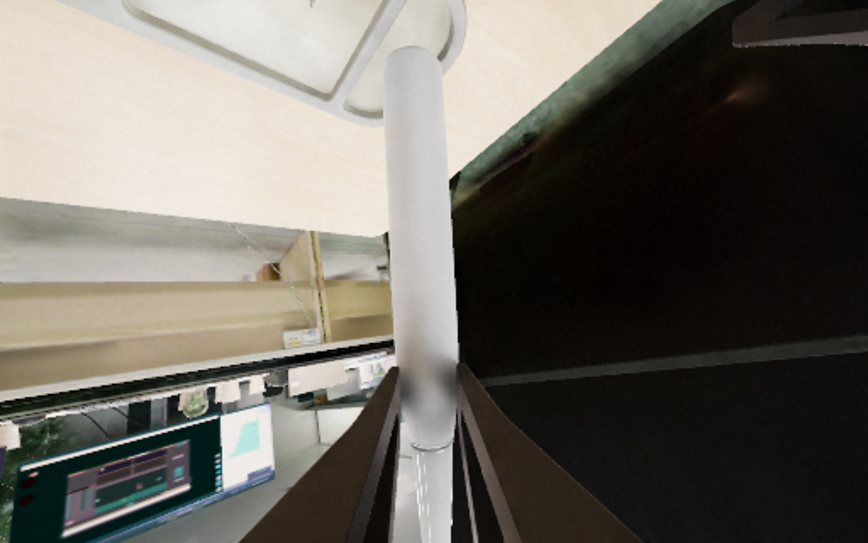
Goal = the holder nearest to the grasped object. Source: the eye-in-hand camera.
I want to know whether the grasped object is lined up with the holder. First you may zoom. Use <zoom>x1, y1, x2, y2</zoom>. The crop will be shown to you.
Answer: <zoom>210, 0, 570, 360</zoom>
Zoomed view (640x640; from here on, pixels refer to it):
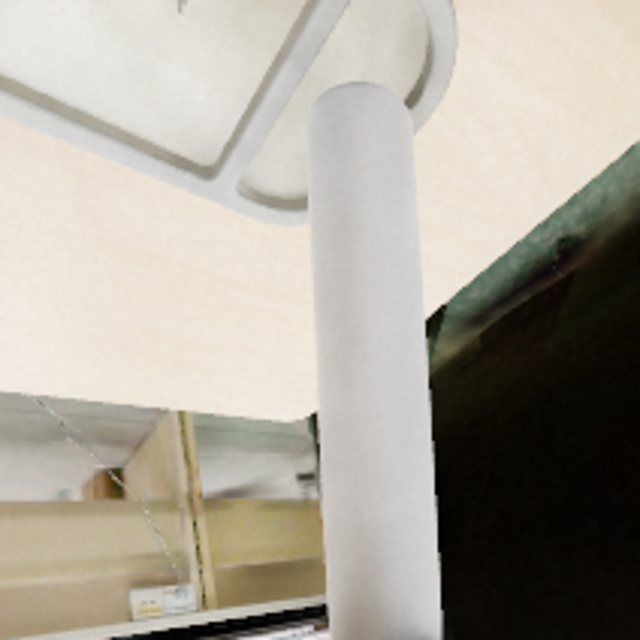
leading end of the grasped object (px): (359, 122)
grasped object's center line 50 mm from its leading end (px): (370, 330)
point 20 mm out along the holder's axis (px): (354, 186)
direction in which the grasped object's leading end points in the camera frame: [-0.06, -0.99, 0.09]
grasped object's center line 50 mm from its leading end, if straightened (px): (408, 304)
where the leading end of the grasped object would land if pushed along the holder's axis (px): (346, 76)
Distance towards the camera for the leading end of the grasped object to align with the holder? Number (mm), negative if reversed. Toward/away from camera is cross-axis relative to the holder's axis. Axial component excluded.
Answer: -12
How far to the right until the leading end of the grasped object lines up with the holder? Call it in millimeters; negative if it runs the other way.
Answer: -5
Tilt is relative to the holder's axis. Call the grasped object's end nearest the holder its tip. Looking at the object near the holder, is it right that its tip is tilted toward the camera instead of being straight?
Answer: Yes
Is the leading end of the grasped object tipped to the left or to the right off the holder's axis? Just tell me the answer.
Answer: right
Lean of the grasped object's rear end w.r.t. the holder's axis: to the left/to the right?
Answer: left
